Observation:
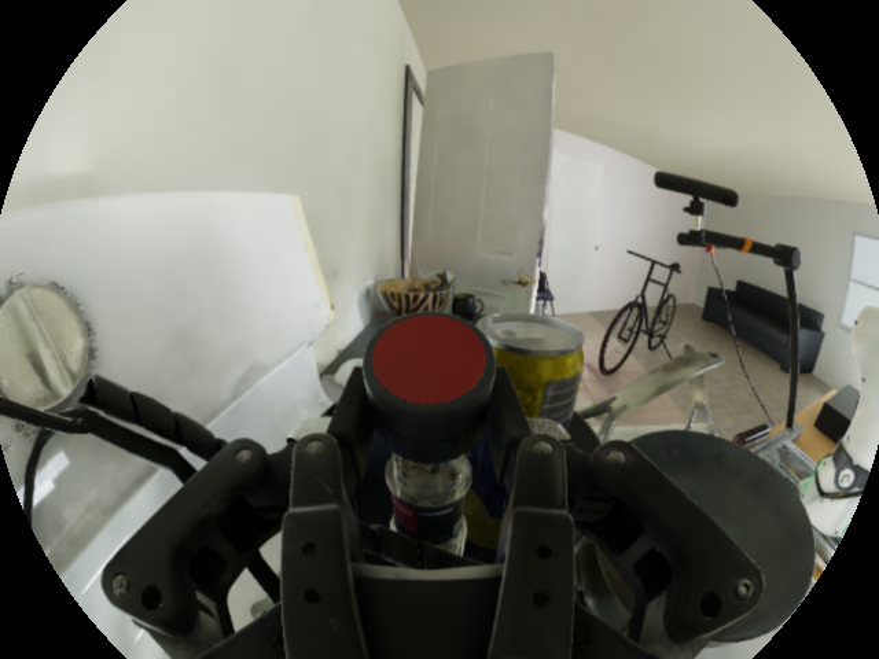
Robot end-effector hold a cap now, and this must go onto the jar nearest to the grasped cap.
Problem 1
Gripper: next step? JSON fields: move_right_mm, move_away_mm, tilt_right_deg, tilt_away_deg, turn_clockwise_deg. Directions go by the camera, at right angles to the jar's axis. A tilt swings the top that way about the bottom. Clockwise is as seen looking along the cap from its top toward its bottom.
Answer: {"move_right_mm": -0.1, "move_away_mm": 5.8, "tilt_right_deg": 1, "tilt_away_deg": 26, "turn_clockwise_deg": 0}
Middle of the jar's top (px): [429, 451]
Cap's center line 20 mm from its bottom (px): [429, 381]
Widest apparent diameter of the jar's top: 75 px
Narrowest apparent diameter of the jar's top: 49 px
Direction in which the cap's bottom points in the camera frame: [-0.02, 0.70, 0.72]
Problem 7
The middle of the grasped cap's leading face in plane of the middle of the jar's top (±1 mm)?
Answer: No
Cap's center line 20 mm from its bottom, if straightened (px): [430, 364]
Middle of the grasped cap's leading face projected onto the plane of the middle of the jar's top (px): [429, 460]
